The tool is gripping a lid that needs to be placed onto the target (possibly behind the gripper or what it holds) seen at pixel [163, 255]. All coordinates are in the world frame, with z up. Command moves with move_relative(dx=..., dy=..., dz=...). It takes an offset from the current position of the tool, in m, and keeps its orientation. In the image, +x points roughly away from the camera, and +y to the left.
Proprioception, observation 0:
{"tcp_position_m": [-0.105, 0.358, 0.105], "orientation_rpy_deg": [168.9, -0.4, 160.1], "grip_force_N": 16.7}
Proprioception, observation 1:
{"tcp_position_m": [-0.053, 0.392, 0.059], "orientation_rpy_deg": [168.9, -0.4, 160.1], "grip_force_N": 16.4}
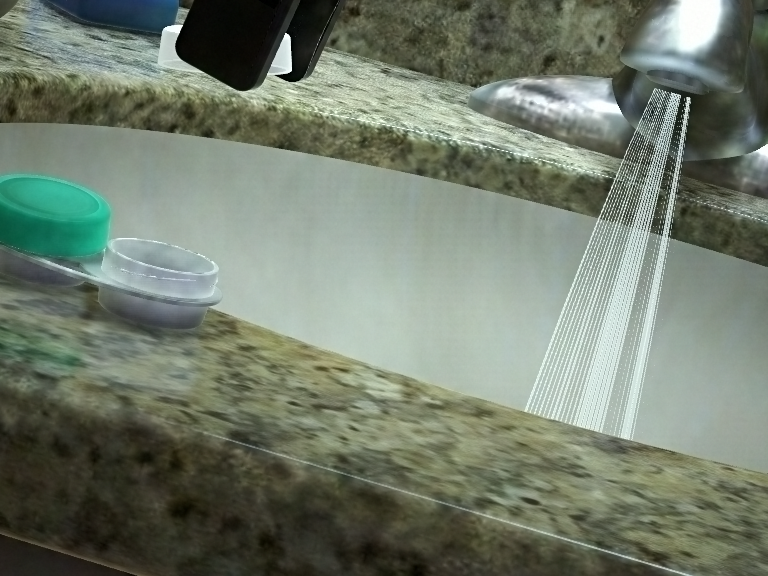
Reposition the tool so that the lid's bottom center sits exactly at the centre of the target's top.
move_relative(dx=-0.016, dy=0.004, dz=-0.044)

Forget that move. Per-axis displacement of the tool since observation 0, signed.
[0.052, 0.034, -0.046]

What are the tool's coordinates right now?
[-0.053, 0.392, 0.059]
